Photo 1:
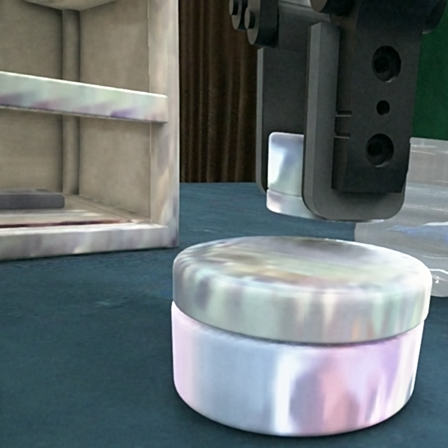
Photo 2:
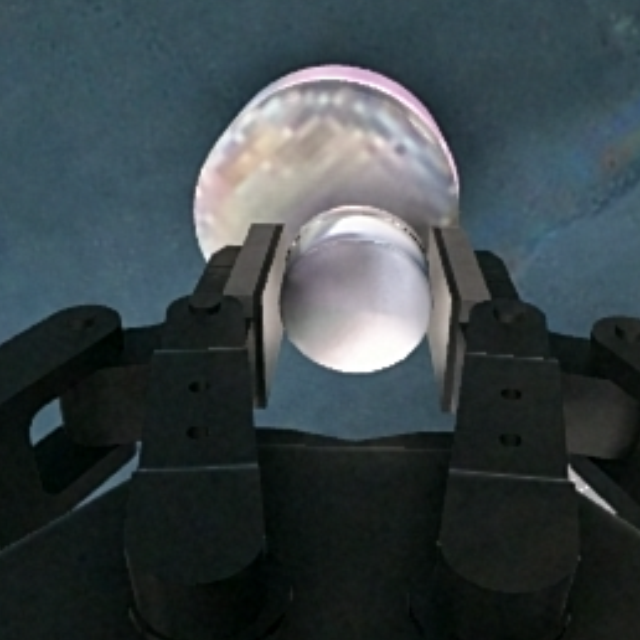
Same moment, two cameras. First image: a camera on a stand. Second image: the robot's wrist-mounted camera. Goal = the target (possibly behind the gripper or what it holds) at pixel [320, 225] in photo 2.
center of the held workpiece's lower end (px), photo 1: (325, 215)
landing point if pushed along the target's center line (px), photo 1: (323, 246)
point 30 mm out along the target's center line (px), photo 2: (311, 286)
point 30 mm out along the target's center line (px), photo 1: (320, 122)
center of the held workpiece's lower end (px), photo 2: (357, 268)
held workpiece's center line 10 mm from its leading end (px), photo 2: (356, 288)
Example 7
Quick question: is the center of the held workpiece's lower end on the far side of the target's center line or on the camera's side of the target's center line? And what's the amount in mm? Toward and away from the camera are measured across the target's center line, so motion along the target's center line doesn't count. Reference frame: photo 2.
5.9 mm to the far side
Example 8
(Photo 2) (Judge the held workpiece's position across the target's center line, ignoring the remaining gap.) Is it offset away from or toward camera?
Away
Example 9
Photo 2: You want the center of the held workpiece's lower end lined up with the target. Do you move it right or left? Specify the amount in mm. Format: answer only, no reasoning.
8.7 mm left
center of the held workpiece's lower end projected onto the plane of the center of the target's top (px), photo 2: (357, 253)
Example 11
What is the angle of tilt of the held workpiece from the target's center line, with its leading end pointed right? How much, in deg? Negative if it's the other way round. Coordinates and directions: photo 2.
0
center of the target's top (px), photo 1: (311, 253)
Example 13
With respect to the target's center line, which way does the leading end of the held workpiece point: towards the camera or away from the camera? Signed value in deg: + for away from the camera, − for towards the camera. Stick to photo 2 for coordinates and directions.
0
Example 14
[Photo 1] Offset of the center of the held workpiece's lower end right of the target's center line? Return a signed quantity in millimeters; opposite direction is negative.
+2.8
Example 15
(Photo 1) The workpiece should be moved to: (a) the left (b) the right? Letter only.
a
